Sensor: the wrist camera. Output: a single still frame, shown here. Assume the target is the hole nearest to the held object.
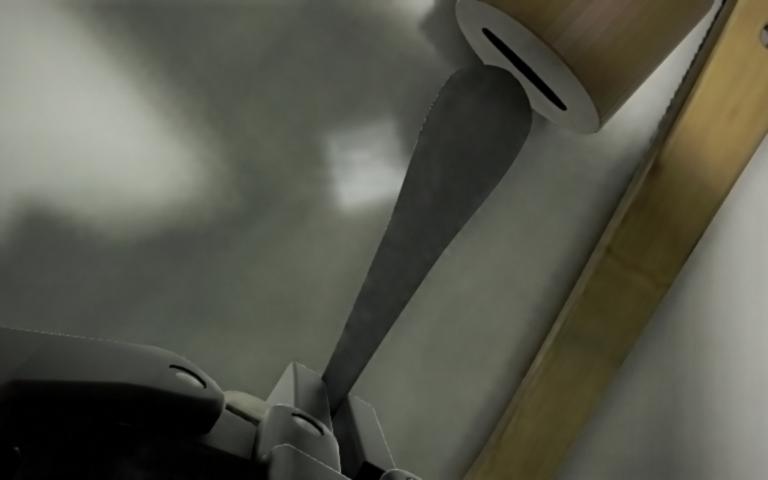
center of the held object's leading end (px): [507, 72]
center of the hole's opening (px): [524, 69]
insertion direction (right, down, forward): [0.68, -0.73, 0.00]
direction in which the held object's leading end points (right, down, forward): [0.48, -0.85, 0.24]
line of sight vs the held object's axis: 60.9°
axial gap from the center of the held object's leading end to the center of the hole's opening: 5 mm
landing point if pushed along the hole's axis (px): [522, 55]
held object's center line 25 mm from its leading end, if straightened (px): [431, 154]

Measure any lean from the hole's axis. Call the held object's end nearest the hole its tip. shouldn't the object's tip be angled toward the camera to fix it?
yes

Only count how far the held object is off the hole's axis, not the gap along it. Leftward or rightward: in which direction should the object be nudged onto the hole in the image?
Rightward

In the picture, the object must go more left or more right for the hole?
More right

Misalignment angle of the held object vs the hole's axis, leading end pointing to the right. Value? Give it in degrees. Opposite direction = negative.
-12.5

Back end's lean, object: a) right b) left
a

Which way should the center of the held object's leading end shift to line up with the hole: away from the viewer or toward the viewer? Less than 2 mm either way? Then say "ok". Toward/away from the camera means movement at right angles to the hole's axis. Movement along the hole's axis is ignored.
away

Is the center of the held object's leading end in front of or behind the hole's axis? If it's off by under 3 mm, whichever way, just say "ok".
in front
